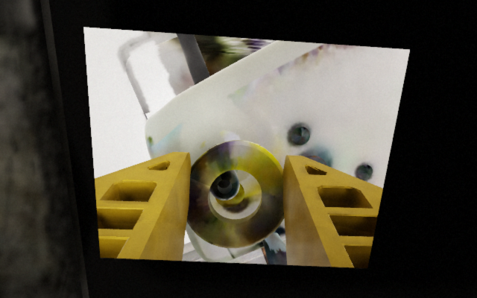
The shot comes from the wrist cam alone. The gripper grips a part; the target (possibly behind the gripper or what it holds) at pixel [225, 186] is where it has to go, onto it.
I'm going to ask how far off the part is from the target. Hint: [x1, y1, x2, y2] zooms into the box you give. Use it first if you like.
[150, 110, 330, 290]
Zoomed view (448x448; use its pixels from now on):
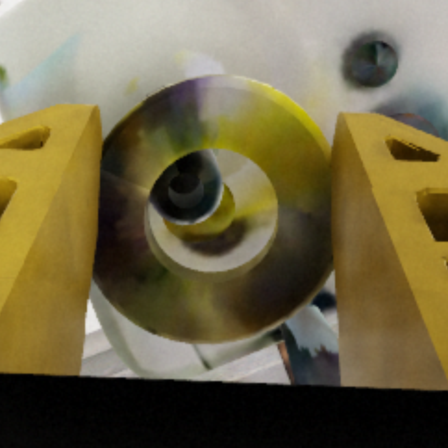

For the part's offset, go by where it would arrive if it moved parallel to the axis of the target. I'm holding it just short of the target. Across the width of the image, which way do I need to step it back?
To the left.

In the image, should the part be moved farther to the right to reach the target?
No

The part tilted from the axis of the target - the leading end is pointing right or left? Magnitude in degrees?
right, 5°

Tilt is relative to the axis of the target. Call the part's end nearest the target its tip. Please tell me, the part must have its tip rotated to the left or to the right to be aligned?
To the left.

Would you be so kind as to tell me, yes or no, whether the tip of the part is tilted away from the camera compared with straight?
Yes

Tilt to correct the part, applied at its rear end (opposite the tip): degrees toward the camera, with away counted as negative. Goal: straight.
-9°

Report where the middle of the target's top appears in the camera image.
(187, 190)

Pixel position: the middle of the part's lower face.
(210, 206)

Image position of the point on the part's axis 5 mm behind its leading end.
(209, 214)

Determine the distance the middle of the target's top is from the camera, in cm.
13.1 cm

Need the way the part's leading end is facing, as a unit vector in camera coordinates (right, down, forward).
[0.01, -0.11, 0.99]

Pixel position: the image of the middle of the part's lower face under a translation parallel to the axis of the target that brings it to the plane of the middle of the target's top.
(204, 186)

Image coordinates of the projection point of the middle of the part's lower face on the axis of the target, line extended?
(191, 210)

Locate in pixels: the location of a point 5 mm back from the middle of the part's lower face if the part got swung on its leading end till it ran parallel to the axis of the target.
(214, 219)
